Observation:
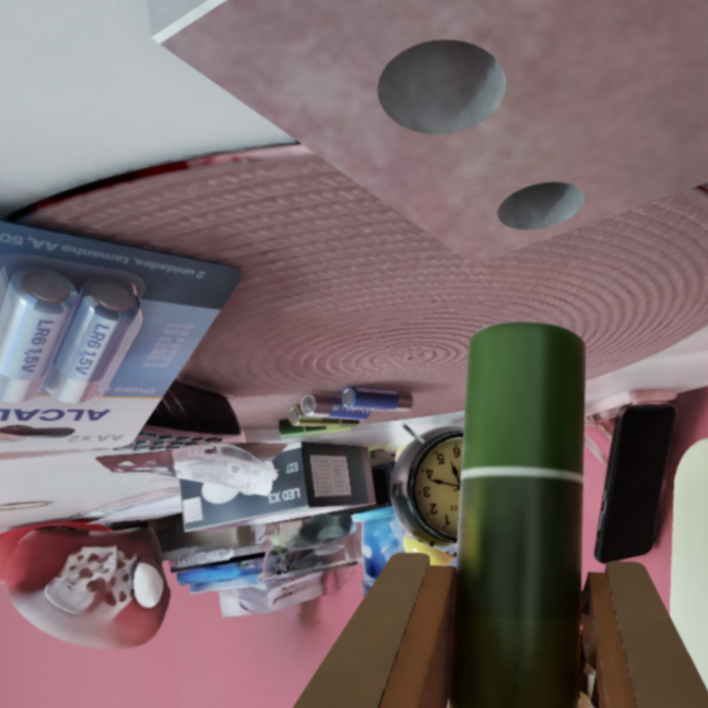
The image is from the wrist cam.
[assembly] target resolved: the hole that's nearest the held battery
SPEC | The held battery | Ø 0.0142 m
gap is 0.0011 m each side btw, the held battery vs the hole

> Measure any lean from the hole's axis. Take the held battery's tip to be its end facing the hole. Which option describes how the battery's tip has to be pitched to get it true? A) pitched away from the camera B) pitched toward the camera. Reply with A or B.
B
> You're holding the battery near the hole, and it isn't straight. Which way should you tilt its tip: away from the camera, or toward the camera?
toward
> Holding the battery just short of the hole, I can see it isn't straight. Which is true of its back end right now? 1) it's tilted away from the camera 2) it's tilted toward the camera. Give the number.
2
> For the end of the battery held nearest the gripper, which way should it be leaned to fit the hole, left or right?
right
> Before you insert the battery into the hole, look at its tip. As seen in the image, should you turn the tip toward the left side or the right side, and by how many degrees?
The left side, 12 degrees
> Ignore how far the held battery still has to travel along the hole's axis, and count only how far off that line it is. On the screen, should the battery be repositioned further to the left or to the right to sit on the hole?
It should be repositioned further to the left.
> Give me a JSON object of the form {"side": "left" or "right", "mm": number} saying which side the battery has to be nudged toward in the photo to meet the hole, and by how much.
{"side": "left", "mm": 5.3}
